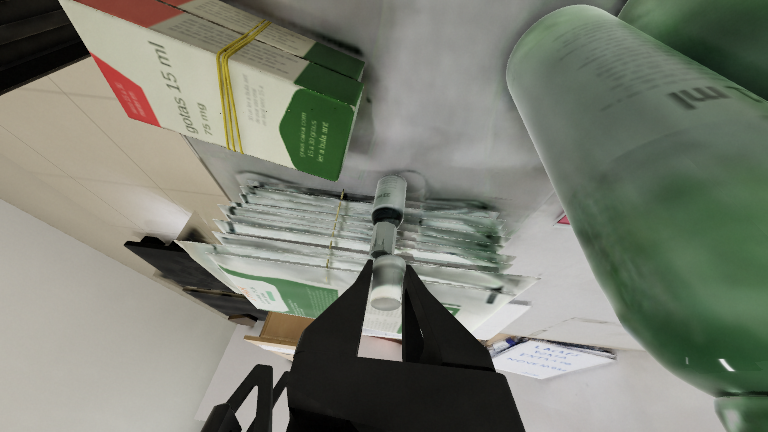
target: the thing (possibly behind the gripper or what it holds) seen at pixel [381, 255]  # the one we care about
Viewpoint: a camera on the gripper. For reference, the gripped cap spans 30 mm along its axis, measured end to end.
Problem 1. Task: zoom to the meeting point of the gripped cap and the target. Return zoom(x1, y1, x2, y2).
zoom(340, 230, 440, 330)
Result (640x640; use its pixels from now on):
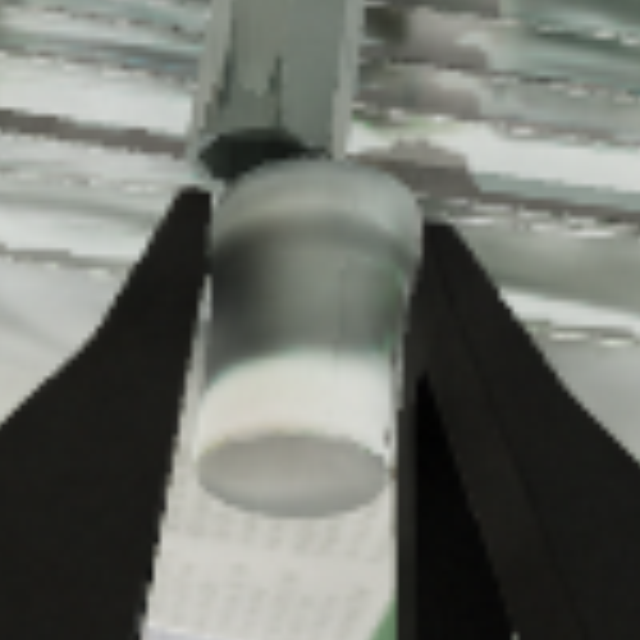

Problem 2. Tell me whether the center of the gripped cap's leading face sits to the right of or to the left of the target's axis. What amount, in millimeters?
Right, 6 mm

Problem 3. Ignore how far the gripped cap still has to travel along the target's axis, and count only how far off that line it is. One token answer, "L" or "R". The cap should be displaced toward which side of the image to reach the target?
L

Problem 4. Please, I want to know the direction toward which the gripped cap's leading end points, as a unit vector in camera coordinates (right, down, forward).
[0.09, -0.66, 0.74]

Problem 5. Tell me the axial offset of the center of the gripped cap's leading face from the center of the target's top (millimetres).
5 mm

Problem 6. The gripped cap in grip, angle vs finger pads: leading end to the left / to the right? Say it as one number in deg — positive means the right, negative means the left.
2

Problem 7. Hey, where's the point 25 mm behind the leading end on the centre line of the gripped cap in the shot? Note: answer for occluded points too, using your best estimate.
(295, 432)

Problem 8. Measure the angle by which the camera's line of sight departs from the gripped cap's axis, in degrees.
53°

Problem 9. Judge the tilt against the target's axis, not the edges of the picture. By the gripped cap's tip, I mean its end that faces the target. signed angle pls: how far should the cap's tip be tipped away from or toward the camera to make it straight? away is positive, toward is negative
-10°

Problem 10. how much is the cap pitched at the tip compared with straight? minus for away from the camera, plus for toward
-10°

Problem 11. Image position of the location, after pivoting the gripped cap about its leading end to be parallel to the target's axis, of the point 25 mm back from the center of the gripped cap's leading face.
(289, 451)

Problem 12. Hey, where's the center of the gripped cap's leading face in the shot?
(316, 214)

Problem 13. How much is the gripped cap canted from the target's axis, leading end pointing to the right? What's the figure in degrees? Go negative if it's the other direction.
-1

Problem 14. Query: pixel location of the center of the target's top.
(264, 165)
